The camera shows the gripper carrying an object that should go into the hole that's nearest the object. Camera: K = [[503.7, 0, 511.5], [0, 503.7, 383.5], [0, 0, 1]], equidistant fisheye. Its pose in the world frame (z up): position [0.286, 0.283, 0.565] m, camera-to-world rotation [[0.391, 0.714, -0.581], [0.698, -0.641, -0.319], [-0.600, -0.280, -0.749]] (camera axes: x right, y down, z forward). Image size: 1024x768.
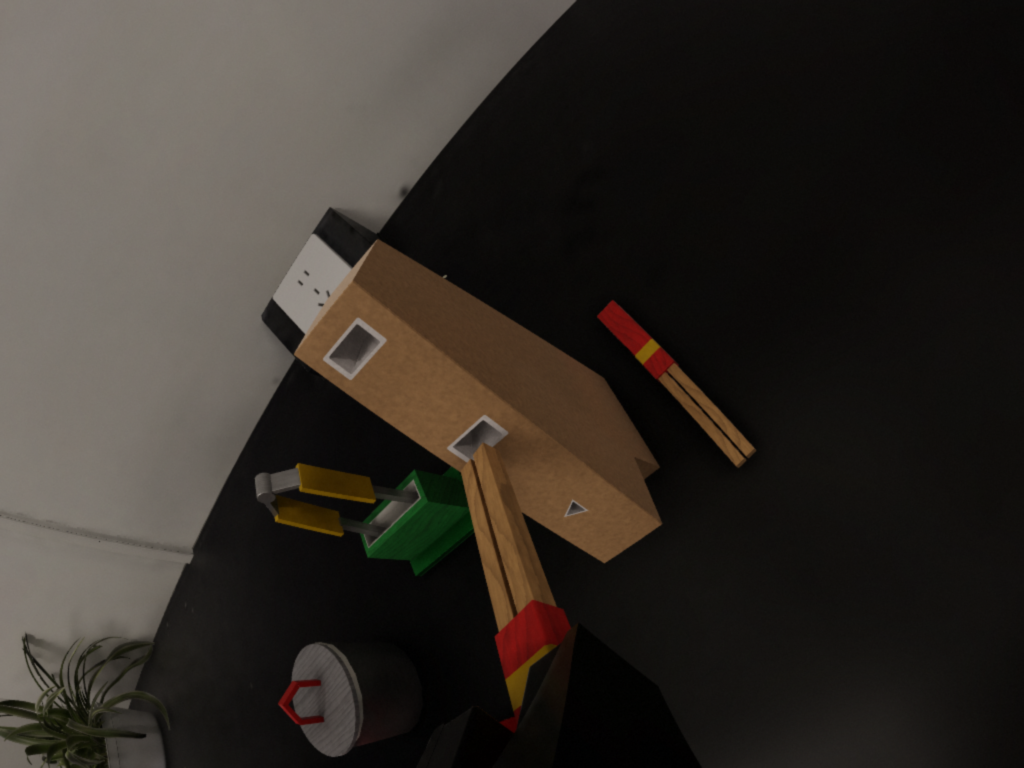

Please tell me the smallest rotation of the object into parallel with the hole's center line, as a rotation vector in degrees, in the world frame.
[4, 0, -9]

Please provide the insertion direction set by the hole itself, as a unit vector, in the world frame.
[-0.90, 0.00, -0.44]

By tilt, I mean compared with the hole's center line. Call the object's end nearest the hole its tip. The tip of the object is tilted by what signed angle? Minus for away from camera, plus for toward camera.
-6.6°

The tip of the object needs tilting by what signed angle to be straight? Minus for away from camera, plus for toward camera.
+6.6°

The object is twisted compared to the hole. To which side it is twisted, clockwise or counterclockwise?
Counterclockwise

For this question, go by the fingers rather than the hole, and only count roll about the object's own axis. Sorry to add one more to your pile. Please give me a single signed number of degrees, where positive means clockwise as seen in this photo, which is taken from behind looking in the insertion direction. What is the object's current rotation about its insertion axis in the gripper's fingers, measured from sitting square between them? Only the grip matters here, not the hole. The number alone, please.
-6.8

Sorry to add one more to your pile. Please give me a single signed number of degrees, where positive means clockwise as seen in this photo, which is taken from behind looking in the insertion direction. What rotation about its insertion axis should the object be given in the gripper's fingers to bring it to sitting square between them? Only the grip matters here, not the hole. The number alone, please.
6.8

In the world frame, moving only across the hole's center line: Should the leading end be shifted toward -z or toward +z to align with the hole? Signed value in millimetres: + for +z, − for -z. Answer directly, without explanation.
2

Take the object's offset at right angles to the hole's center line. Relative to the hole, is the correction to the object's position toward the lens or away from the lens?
Toward the lens

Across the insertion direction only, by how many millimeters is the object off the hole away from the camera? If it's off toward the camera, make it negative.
+2 mm

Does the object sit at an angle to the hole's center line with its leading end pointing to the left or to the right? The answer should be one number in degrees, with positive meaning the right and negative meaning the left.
-7.1

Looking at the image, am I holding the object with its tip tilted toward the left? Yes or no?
Yes

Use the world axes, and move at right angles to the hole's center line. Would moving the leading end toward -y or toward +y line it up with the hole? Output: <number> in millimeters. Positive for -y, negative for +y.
-1

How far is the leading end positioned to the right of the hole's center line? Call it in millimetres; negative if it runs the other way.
0
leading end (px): [479, 461]
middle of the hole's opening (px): [477, 440]
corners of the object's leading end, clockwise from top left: [482, 441], [499, 450], [477, 479], [460, 471]
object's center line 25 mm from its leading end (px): [493, 507]
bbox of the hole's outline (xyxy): [452, 419, 502, 460]
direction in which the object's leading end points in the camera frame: [-0.21, -0.41, 0.89]
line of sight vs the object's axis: 34.1°
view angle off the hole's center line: 37.8°
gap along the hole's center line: 8 mm
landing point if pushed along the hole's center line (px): [479, 445]
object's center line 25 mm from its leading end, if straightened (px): [483, 515]
